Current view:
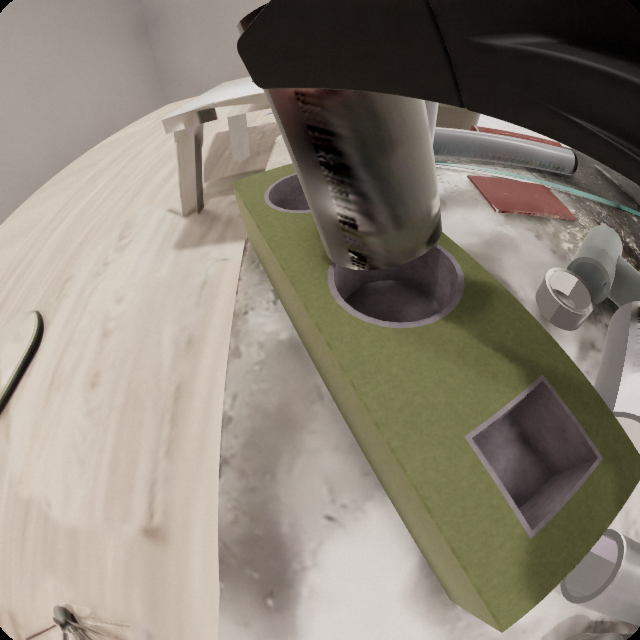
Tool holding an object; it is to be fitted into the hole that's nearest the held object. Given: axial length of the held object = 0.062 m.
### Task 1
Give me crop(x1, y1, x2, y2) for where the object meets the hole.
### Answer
crop(160, 0, 540, 380)
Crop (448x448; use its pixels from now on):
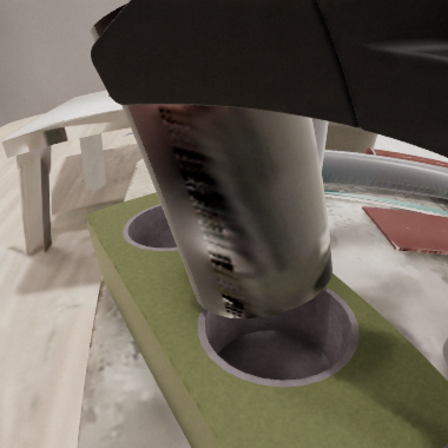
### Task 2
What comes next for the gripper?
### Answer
Tilt the object's top 13° right and 2° toward the camera, pivoting on its bottom. Shift the object 5.1 mm right and 7.8 mm toward the camera. Then guide it straight in.
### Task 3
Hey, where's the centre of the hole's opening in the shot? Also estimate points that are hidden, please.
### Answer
(279, 321)
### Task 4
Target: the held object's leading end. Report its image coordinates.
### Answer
(262, 273)
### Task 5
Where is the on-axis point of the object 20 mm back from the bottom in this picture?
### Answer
(244, 197)
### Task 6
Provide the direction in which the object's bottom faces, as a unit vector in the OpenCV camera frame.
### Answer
[0.30, 0.65, 0.69]
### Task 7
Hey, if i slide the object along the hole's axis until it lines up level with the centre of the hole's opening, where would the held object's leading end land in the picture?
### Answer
(261, 298)
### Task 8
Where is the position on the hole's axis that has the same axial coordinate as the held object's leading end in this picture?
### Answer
(282, 296)
